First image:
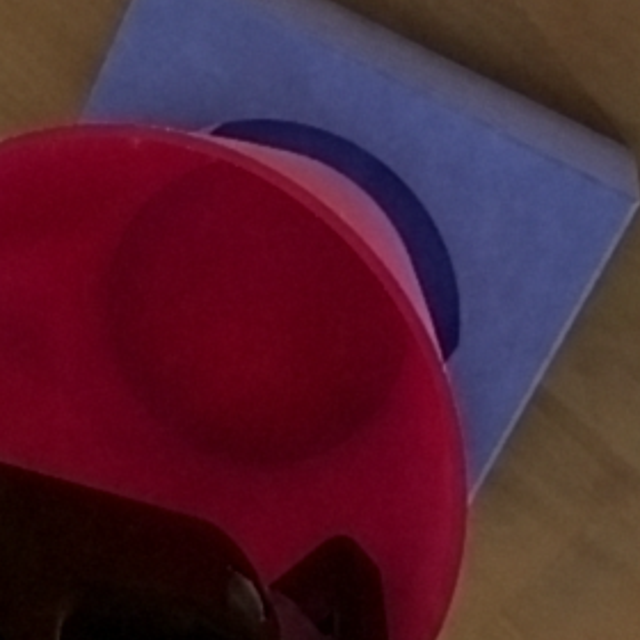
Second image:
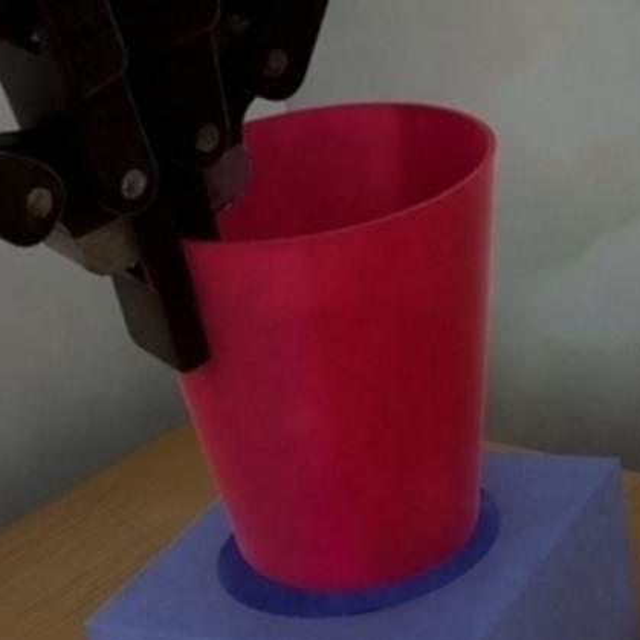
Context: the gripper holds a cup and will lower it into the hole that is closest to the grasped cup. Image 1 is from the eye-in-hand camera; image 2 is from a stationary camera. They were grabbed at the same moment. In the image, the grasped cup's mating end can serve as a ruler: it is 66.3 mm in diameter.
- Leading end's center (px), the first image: (257, 307)
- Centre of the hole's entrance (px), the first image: (268, 306)
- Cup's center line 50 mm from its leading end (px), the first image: (186, 385)
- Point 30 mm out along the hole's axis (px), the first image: (220, 357)
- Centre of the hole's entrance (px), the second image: (356, 538)
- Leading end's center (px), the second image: (357, 521)
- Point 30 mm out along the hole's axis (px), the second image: (331, 423)
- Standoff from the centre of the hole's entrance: 4 mm
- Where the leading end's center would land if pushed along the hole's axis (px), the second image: (360, 536)
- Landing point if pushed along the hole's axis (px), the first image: (263, 301)
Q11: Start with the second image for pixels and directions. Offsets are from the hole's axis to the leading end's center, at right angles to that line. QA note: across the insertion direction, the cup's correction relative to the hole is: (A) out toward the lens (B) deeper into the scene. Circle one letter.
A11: A
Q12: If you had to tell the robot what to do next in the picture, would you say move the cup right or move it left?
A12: I'd say move it left.
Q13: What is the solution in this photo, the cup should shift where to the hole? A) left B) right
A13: A
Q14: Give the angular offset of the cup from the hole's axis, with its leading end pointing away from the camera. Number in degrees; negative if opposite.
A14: +4.0
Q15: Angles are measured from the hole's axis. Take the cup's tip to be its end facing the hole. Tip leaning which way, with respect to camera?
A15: Away from the camera.
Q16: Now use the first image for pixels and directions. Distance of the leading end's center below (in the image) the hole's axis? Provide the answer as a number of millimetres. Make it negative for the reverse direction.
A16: -1
